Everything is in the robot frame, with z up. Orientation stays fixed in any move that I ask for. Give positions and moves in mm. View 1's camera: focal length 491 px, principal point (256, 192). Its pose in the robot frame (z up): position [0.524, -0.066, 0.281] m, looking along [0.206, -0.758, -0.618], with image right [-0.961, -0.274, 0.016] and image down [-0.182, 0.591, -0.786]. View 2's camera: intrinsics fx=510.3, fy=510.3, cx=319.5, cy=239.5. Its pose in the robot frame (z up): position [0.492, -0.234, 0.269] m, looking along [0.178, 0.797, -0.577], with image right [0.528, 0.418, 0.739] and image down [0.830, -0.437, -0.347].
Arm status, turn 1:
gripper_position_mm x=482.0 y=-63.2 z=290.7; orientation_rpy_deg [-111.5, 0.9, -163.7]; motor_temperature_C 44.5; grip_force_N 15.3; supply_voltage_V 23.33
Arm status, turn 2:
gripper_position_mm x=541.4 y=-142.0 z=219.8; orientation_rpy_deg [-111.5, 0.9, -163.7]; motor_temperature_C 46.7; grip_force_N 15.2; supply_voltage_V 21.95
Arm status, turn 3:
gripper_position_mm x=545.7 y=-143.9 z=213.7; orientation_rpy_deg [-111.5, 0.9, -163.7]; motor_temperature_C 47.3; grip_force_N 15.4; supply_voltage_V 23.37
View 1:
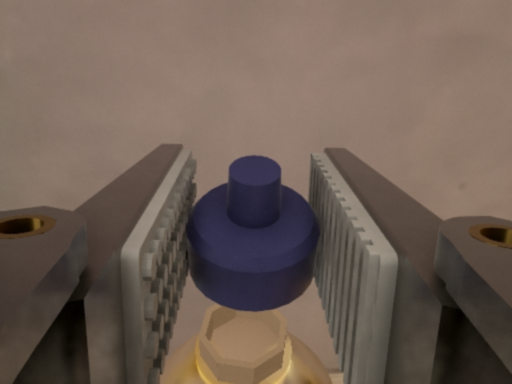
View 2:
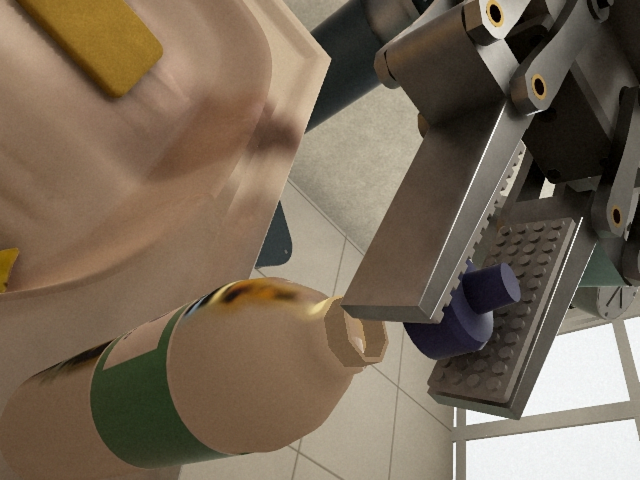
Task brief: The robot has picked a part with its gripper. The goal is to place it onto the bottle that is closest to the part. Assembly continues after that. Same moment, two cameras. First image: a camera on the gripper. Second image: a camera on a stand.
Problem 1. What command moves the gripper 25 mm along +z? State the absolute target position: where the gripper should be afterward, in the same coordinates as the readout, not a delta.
x=545.7 y=-143.9 z=238.7

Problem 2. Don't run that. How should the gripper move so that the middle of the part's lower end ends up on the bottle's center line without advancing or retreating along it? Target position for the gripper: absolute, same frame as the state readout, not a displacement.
x=546.7 y=-141.8 z=213.7

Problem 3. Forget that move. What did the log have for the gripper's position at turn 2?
x=541.4 y=-142.0 z=219.8

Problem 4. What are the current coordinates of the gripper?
x=545.7 y=-143.9 z=213.7
